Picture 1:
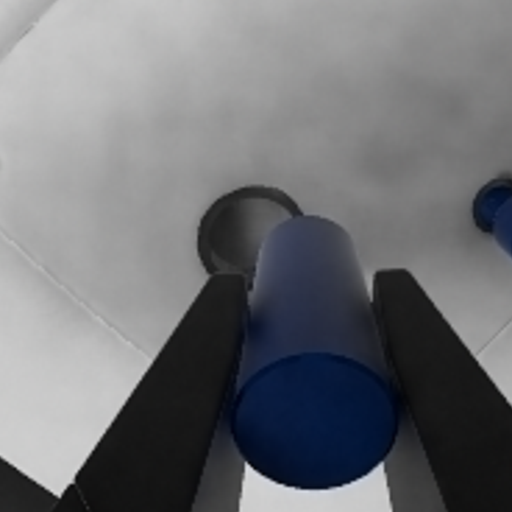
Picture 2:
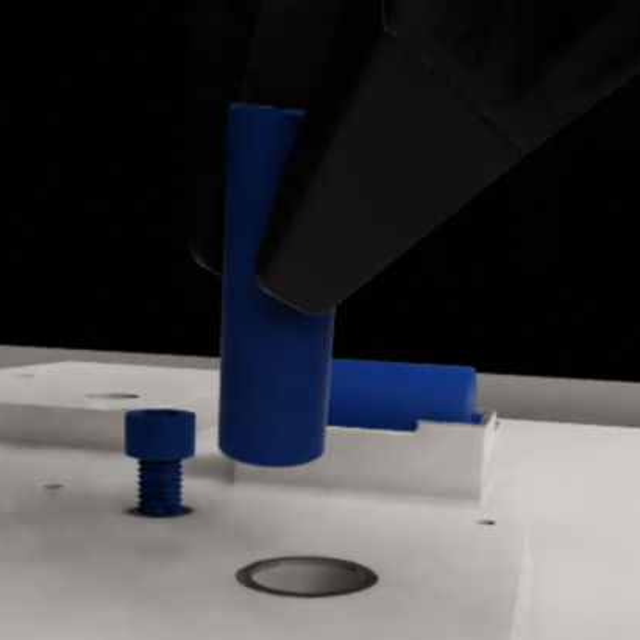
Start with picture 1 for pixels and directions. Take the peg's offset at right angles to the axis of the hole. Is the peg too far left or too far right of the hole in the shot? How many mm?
Right, 7 mm
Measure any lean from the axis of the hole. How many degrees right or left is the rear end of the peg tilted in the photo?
8° left.
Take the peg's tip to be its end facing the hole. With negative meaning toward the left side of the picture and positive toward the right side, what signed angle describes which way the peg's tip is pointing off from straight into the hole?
+8°
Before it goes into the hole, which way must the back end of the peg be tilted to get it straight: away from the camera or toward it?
The back end must be tilted 7° away from the camera.
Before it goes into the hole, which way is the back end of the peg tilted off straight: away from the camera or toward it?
The back end is tilted 7° toward the camera.
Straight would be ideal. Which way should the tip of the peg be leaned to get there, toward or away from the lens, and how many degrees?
Toward the lens, 7°
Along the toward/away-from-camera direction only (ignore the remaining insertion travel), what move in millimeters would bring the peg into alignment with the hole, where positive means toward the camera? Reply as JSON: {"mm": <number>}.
{"mm": -1}
